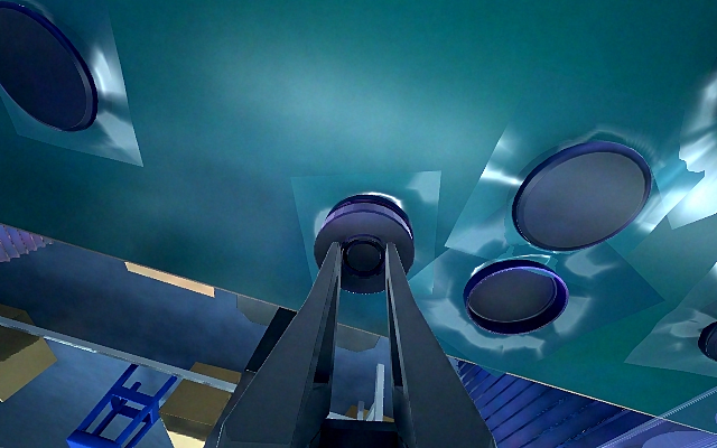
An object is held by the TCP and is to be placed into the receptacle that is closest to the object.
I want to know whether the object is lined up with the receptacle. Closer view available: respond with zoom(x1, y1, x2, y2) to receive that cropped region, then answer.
zoom(280, 130, 460, 310)
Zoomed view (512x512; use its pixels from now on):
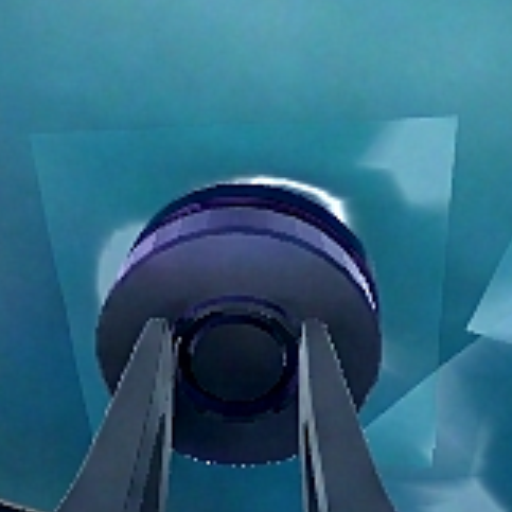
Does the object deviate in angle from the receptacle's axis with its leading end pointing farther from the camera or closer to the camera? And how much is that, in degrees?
farther, 1°
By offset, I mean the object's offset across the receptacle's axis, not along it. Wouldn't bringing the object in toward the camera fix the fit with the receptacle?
No
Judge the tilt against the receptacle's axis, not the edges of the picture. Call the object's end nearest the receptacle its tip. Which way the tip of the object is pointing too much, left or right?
It points too much to the left.
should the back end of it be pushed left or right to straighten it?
left
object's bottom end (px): (238, 327)
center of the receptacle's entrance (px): (244, 320)
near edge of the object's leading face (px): (262, 206)
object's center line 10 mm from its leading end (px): (237, 354)
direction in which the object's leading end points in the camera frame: [0.04, -0.45, 0.89]
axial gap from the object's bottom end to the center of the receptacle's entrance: 15.1 mm
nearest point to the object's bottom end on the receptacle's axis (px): (237, 357)
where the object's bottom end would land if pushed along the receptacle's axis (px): (246, 292)
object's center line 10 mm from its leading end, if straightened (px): (233, 354)
